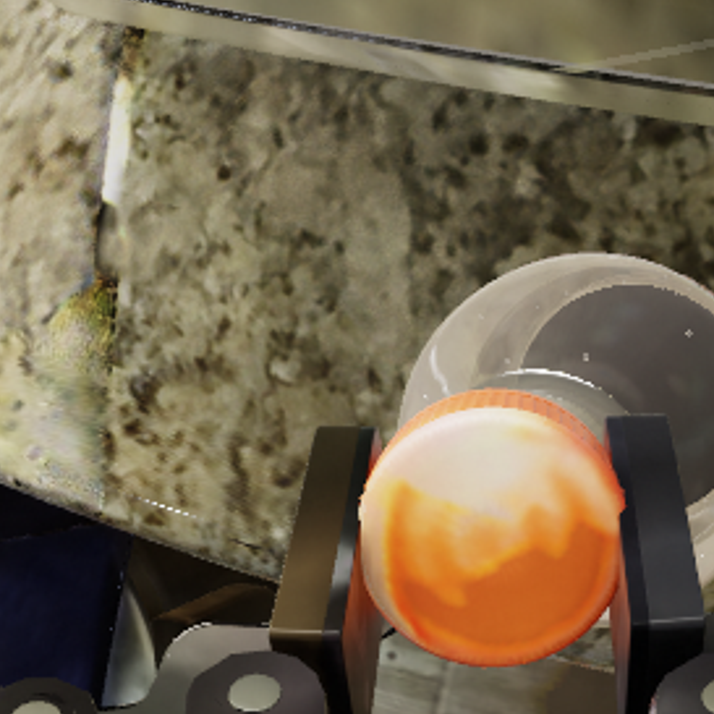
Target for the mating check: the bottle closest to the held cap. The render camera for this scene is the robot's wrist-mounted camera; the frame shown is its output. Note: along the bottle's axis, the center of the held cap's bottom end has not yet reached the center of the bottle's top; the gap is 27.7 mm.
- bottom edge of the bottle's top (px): (534, 598)
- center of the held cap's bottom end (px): (494, 511)
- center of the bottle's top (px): (534, 485)
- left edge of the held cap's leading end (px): (368, 510)
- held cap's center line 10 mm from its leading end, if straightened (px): (475, 526)
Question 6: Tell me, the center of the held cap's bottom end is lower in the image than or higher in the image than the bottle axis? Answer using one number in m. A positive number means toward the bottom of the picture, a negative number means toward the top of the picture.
-0.0008
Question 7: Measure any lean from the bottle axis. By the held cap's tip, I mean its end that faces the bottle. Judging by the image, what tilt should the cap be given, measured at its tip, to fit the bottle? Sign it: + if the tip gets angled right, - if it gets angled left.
11°
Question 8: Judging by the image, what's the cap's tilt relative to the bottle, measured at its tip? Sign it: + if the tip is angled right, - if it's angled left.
-11°
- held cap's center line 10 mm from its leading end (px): (493, 529)
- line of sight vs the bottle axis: 13 degrees
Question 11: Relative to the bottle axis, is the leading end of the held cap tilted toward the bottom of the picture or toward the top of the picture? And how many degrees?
2 degrees up
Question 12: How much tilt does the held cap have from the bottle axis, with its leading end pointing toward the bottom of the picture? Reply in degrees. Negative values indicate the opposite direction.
-2
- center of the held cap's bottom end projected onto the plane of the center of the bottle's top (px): (535, 479)
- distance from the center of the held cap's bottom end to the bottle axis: 0.0008 m
